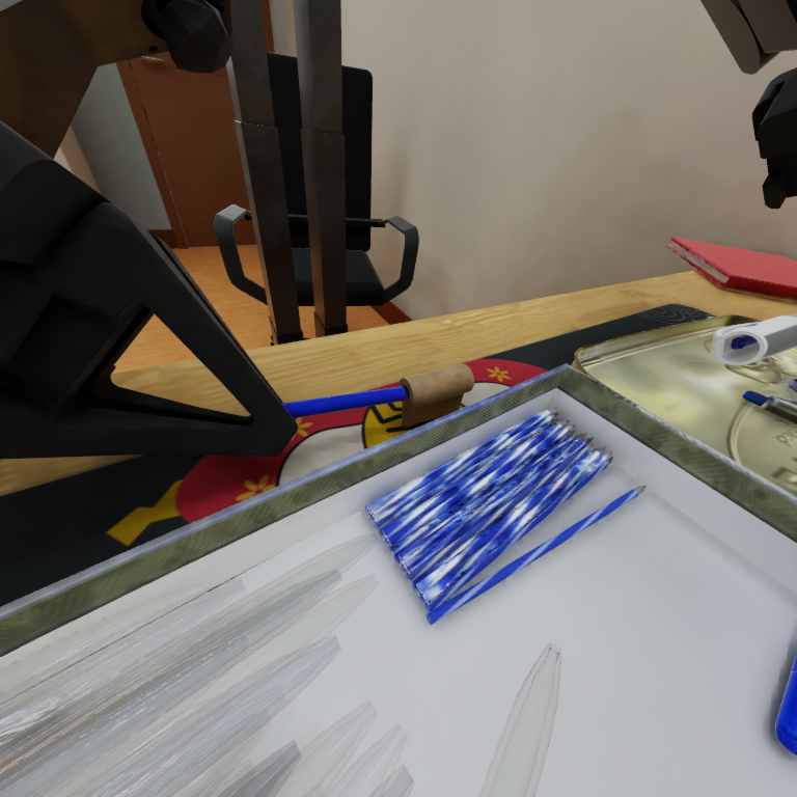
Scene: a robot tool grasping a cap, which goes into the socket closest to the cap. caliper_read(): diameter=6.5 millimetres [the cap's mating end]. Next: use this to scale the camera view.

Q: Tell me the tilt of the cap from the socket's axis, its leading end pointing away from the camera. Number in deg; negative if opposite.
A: 1
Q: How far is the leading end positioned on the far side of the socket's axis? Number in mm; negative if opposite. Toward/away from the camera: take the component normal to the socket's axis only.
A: -4.0
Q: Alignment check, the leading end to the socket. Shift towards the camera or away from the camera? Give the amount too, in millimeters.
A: Away, 4.0 mm
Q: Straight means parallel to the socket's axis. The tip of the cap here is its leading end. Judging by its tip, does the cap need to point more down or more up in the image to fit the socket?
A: up
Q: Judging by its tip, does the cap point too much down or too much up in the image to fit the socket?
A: down
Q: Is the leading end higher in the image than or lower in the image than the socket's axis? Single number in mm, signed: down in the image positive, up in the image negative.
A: -0.3
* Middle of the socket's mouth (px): (405, 393)
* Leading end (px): (403, 393)
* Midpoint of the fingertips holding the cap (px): (287, 437)
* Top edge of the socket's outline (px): (403, 385)
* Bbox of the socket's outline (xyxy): [401, 385, 410, 401]
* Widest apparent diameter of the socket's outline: 17 px
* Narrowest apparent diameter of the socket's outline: 7 px
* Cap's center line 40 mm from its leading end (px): (314, 406)
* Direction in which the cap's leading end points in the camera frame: [0.90, -0.14, 0.42]
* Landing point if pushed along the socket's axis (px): (409, 391)
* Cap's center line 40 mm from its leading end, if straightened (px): (316, 416)
